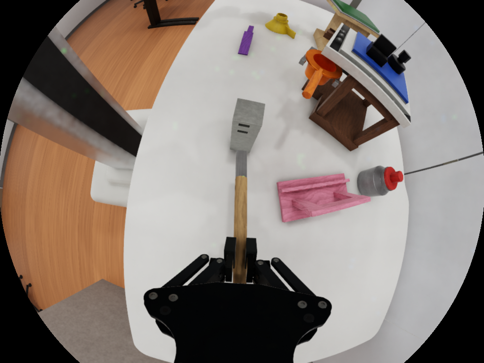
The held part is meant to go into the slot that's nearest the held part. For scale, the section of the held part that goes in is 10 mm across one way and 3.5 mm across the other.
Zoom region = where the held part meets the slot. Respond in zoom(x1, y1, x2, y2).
zoom(190, 100, 290, 200)
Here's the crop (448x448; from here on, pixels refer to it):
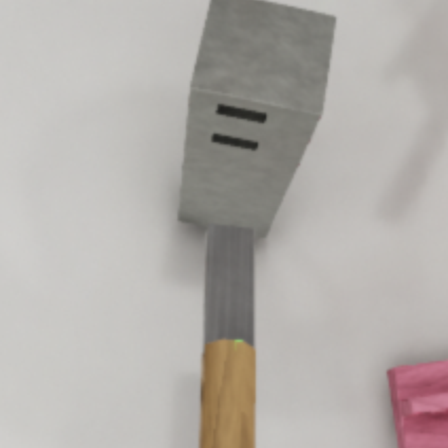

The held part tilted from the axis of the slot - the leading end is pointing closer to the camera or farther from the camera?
farther

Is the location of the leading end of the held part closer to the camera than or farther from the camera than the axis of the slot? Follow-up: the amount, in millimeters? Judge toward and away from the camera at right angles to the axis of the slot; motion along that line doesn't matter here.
closer, 0.7 mm

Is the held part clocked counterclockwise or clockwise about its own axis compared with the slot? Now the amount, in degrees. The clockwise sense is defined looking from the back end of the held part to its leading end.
clockwise, 4 degrees

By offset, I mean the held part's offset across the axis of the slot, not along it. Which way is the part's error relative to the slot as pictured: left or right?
Right

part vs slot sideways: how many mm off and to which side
2.3 mm, right

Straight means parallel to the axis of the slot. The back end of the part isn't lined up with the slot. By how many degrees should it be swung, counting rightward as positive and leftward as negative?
-8°

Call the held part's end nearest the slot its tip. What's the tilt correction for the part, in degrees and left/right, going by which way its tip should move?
8° right

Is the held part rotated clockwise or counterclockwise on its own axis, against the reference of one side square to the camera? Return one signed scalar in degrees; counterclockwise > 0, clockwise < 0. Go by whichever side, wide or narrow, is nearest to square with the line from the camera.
-10

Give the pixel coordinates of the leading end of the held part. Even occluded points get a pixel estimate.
(230, 229)

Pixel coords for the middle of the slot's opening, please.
(241, 113)

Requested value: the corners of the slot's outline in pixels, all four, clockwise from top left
(217, 103), (267, 113), (264, 123), (216, 113)

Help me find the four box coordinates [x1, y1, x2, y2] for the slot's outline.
[216, 103, 267, 123]

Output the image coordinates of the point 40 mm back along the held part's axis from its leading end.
(227, 407)

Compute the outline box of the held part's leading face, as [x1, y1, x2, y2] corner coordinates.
[205, 222, 254, 236]

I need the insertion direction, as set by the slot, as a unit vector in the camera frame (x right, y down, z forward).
[0.17, -0.97, 0.16]

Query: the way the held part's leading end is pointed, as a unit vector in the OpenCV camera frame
[0.01, -0.92, 0.38]

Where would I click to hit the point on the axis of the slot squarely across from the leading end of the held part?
(219, 228)

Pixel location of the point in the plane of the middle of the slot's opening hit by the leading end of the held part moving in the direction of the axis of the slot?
(251, 114)
